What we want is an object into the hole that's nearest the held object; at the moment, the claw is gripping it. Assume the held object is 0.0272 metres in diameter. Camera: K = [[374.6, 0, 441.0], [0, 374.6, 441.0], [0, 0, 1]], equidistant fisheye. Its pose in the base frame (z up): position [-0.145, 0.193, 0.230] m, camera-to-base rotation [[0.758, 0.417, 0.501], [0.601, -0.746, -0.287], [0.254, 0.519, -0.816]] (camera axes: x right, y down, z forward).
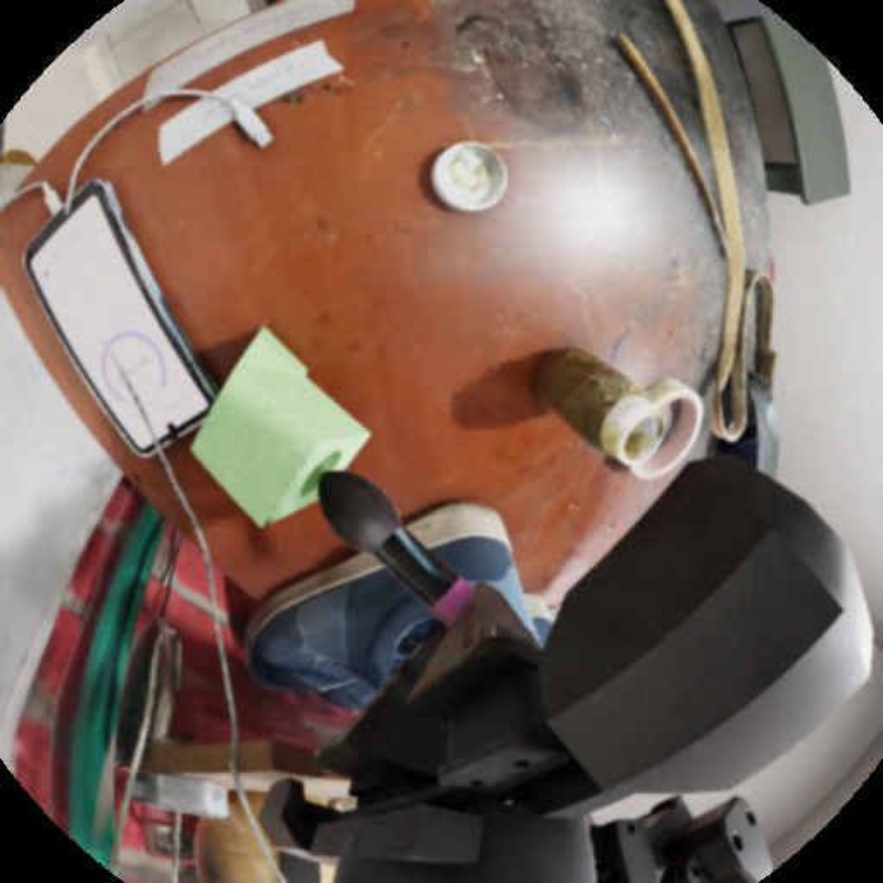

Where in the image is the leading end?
(323, 475)
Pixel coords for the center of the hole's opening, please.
(320, 473)
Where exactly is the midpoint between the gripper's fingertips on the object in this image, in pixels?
(471, 601)
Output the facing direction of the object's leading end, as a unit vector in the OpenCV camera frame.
[-0.74, -0.64, 0.21]
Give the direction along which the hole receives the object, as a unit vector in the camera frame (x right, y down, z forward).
[-0.77, -0.64, 0.06]
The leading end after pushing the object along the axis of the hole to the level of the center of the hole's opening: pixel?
(317, 469)
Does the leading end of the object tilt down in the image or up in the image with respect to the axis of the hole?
up
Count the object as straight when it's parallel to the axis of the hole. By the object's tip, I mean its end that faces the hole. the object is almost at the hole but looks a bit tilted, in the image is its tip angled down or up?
its tip is angled up.
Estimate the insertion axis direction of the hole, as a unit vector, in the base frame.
[-0.82, 0.00, -0.57]
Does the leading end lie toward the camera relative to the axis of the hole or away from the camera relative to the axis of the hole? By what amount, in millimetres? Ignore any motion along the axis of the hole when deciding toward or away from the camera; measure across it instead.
Hard to tell from this view: somewhere between 15.0 mm toward and 1.0 mm toward. A closer look or another angle would help.
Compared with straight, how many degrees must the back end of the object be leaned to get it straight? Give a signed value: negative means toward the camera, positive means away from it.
+9°
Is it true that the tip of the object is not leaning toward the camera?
Yes
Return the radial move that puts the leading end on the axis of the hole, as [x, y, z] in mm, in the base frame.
[4.8, -5.8, -6.9]
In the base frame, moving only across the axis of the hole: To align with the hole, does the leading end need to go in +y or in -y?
-y
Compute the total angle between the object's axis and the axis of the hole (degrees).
9°
